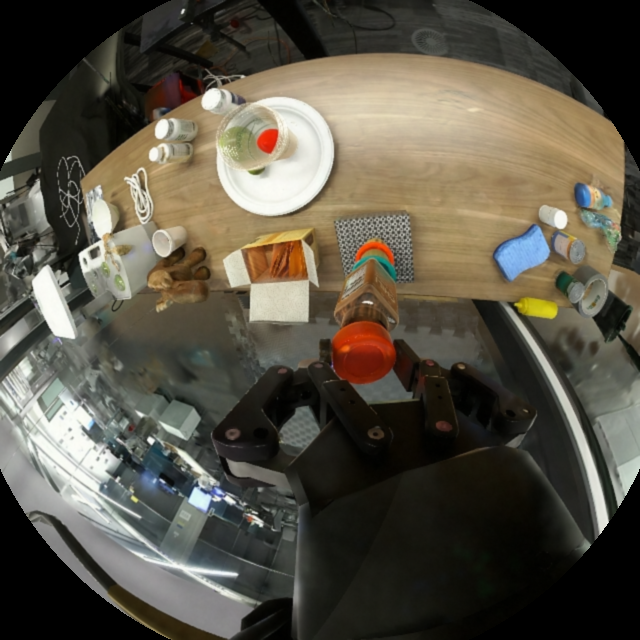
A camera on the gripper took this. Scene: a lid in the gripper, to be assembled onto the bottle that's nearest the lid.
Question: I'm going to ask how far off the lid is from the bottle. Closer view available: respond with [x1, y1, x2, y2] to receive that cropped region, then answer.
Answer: [300, 290, 400, 390]
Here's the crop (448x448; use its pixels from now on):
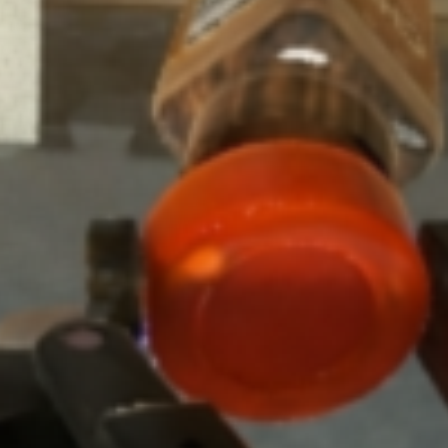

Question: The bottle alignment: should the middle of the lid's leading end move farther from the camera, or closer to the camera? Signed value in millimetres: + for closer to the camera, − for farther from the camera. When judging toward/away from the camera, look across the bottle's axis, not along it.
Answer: 0

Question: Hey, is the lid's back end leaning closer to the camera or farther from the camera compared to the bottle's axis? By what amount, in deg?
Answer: closer, 3°

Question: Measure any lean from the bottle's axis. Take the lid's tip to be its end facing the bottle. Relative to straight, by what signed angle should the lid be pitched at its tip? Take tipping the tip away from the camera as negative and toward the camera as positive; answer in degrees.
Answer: +3°

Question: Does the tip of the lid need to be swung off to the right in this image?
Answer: Yes.

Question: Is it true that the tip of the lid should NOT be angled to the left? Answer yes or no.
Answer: yes

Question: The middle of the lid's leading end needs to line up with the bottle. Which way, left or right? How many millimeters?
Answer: 0 mm

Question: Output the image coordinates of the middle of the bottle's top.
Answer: (285, 204)

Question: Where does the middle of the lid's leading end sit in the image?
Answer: (275, 259)

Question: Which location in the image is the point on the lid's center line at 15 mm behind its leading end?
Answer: (290, 320)

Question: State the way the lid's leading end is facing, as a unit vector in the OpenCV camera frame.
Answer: [0.00, -0.51, 0.86]

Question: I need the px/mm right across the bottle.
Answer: 5.9

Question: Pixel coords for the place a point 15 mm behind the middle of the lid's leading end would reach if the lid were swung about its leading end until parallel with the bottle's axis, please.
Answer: (266, 323)

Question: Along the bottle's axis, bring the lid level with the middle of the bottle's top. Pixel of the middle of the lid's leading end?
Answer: (283, 206)
